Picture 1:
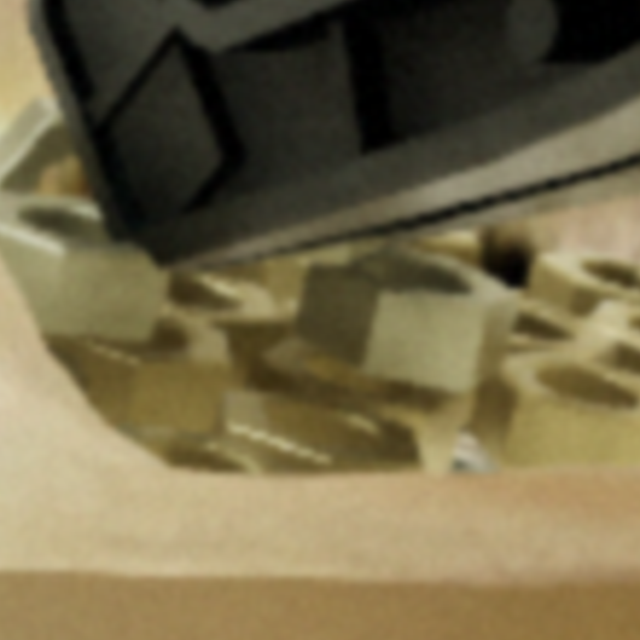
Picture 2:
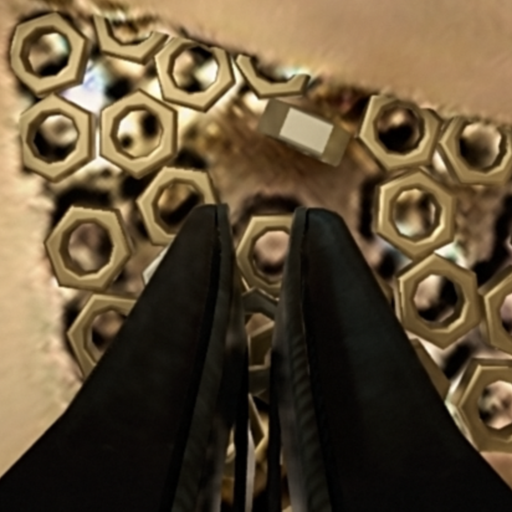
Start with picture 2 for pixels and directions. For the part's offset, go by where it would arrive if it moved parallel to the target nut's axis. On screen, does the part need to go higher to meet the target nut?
No
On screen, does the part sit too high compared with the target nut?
Yes
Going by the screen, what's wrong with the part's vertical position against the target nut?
It's high
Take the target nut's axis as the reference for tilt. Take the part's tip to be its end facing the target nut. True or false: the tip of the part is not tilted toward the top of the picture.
True
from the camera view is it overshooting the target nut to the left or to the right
to the right
